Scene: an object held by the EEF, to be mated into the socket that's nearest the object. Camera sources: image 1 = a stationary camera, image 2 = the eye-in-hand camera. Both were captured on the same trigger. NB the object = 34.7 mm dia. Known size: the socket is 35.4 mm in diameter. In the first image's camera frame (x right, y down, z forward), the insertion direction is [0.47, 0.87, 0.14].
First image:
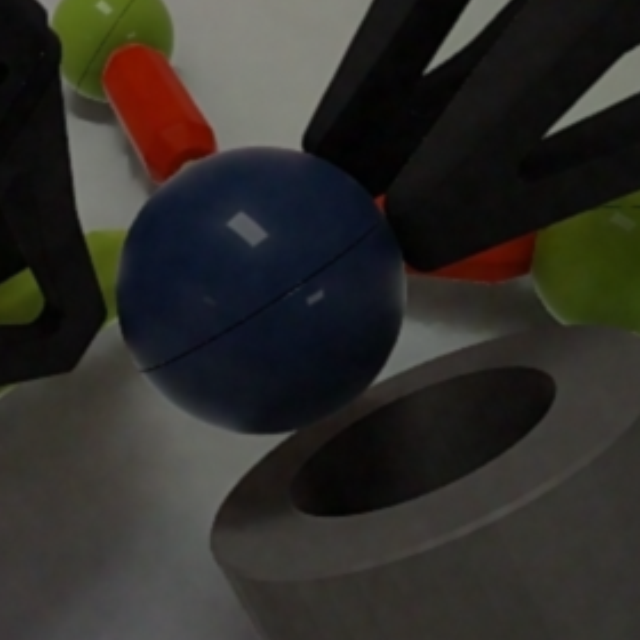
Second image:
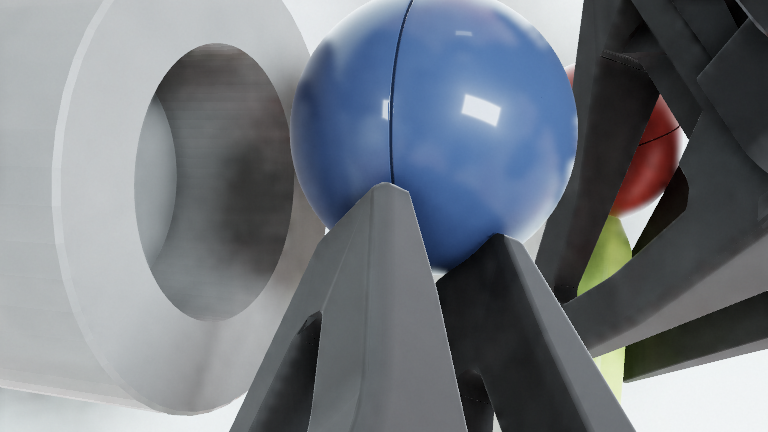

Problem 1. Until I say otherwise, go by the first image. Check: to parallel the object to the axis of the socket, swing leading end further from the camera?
Yes

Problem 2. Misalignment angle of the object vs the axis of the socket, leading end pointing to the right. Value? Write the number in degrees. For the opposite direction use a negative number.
6

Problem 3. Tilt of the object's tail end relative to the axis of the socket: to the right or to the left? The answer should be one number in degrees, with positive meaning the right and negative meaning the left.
-6

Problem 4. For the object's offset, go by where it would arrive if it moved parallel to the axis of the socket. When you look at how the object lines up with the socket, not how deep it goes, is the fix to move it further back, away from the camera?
Yes

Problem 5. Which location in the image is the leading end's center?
(335, 409)

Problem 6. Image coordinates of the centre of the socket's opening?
(417, 437)

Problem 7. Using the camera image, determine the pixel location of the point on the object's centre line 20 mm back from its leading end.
(247, 272)

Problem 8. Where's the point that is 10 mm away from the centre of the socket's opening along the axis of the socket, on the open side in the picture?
(382, 368)

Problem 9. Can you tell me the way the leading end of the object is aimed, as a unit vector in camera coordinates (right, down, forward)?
[0.55, 0.83, 0.07]

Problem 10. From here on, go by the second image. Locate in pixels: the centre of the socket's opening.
(224, 183)

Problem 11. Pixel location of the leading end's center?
(301, 132)

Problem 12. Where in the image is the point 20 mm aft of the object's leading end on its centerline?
(453, 132)

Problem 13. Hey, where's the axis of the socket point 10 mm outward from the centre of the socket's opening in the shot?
(292, 185)

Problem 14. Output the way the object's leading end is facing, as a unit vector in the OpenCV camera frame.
[-0.95, -0.03, 0.30]

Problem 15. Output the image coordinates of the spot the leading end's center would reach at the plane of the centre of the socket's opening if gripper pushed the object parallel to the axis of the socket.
(243, 132)

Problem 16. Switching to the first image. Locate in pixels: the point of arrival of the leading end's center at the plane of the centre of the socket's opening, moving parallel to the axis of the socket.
(366, 470)
